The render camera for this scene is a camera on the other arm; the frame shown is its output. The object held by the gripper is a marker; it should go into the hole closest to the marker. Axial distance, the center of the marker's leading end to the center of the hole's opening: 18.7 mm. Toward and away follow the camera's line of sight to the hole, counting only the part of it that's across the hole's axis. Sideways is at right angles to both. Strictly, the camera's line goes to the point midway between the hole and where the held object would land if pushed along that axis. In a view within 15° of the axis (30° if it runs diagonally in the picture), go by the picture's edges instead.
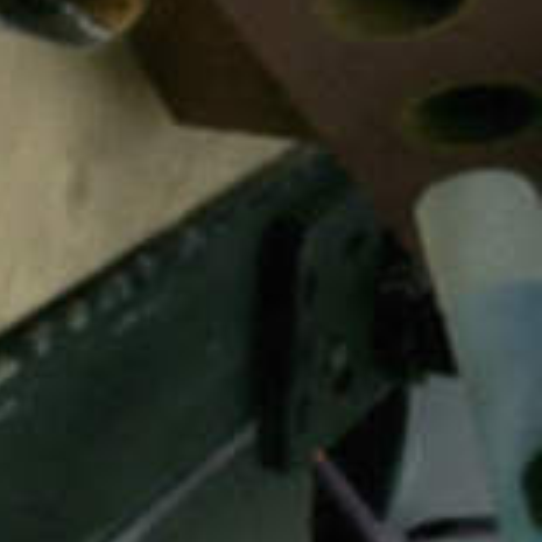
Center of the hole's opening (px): [474, 115]
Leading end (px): [473, 195]
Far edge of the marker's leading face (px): [478, 221]
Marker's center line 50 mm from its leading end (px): [536, 426]
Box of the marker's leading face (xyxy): [416, 166, 531, 223]
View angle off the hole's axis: 59 degrees
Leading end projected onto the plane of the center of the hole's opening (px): [459, 112]
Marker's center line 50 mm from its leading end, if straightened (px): [514, 433]
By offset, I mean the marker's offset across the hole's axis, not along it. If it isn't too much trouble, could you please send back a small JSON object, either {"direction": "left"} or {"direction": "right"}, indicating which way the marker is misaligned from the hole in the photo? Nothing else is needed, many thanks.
{"direction": "left"}
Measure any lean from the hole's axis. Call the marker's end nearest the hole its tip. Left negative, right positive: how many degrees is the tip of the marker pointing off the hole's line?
-4°
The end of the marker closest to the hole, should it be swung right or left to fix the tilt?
It should be swung right.
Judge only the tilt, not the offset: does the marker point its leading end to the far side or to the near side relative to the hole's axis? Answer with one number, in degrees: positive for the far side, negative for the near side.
2
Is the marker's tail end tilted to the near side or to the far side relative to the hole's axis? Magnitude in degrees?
Near side, 2 degrees
